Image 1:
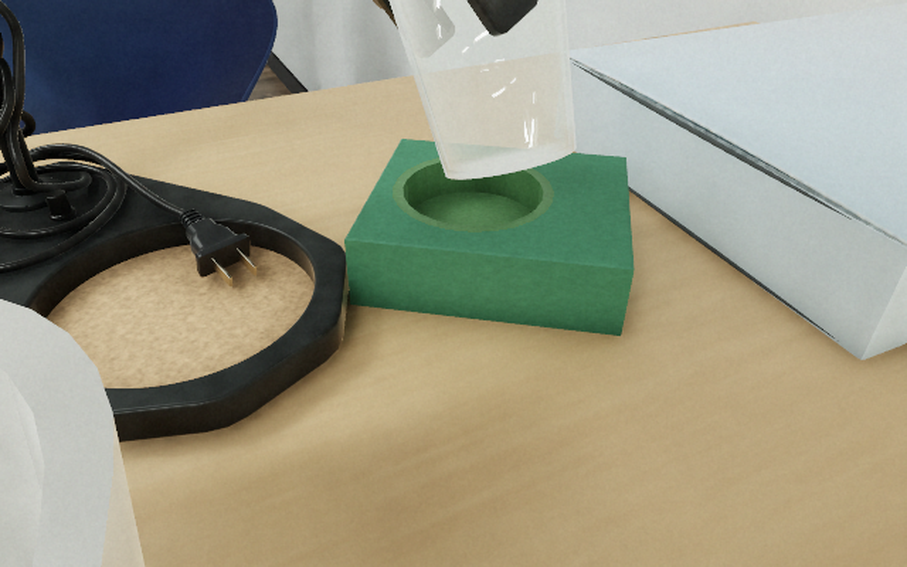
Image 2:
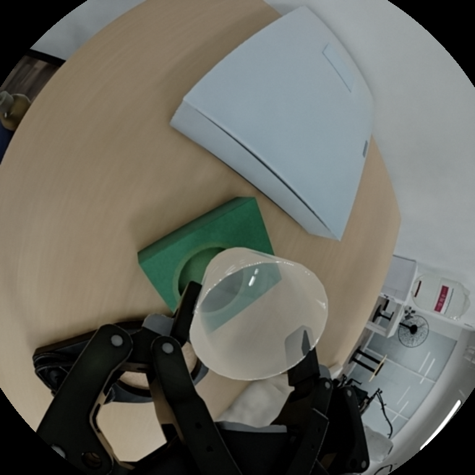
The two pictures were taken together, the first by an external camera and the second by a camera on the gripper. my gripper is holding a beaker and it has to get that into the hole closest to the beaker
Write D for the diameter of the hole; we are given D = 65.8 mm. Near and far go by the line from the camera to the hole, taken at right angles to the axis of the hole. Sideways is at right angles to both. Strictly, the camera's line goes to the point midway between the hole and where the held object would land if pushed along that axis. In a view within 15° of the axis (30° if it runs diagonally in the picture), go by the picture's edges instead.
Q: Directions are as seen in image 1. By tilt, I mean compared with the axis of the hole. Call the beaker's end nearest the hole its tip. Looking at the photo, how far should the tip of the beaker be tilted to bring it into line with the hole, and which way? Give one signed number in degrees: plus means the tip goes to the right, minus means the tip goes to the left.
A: -14°

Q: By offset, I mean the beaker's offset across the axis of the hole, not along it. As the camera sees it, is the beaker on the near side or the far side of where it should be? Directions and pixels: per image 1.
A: the near side

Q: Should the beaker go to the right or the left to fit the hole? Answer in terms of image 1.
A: It should go to the left.

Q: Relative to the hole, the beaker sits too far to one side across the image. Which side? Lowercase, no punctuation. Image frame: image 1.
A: right

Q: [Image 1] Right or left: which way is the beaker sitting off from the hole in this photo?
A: right

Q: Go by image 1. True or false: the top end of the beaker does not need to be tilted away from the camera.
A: True

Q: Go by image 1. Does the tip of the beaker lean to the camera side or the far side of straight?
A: It leans to the camera side, by 17°.
